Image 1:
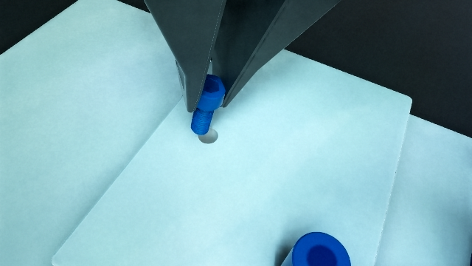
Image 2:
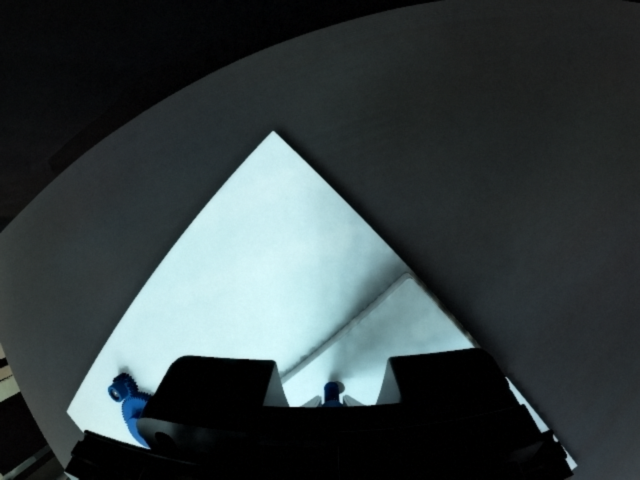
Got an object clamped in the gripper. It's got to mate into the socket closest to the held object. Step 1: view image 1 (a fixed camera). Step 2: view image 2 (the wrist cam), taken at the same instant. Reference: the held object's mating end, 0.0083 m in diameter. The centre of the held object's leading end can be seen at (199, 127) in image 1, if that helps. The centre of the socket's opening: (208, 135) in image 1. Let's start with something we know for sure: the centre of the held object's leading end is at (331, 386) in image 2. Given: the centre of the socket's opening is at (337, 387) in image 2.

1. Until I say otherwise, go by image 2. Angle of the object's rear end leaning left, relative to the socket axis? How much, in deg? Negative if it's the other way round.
-8
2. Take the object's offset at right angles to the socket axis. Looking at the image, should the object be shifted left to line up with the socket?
No
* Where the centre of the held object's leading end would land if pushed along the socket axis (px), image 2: (331, 383)
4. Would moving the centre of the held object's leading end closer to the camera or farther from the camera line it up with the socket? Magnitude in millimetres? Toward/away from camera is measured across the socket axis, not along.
2.2 mm farther
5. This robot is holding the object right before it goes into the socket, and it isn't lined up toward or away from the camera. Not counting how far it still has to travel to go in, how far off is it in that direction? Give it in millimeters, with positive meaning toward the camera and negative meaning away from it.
+2.2 mm
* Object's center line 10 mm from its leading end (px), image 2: (331, 397)
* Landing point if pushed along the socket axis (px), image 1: (199, 132)
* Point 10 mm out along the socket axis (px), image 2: (335, 397)
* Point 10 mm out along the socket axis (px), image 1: (208, 121)
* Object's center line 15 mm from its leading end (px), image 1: (204, 107)
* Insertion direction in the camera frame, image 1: [-0.08, 0.59, 0.81]
